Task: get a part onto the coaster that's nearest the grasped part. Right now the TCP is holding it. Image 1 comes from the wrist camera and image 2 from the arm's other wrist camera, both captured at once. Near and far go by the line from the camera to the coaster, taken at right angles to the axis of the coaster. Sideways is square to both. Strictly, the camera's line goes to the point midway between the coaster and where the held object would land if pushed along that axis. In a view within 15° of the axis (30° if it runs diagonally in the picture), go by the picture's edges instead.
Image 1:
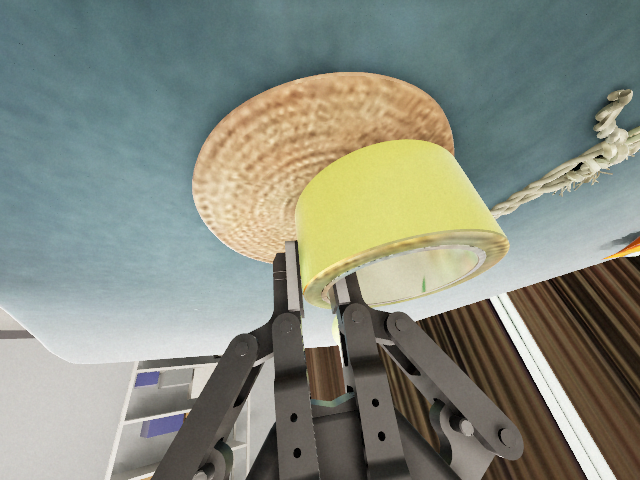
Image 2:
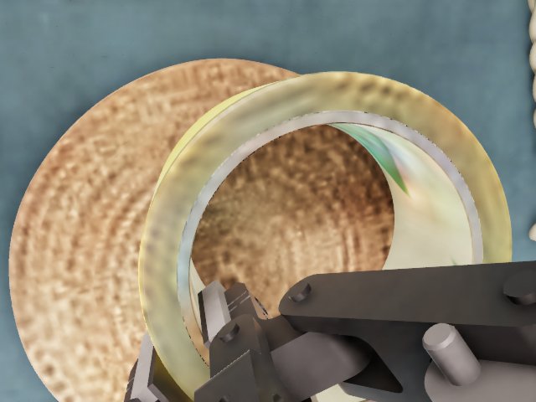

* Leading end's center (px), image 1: (373, 209)
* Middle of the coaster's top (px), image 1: (329, 213)
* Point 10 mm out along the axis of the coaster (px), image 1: (332, 226)
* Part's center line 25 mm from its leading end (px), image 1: (384, 243)
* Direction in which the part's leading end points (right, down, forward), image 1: [-0.14, -0.86, 0.50]
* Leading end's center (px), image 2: (294, 227)
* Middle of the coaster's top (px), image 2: (239, 280)
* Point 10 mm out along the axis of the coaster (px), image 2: (242, 289)
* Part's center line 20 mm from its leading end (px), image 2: (308, 242)
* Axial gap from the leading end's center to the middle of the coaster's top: 2.8 mm
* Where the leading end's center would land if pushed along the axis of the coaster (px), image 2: (292, 226)
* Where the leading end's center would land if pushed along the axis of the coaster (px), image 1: (372, 206)
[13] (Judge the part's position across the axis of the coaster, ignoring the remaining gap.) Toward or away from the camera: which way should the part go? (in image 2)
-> Away from the camera
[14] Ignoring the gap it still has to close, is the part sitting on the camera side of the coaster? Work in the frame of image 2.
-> Yes
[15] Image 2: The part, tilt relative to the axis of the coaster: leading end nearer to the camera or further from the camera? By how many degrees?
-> 2 degrees nearer
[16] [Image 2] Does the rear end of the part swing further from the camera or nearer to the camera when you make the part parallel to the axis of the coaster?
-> Nearer
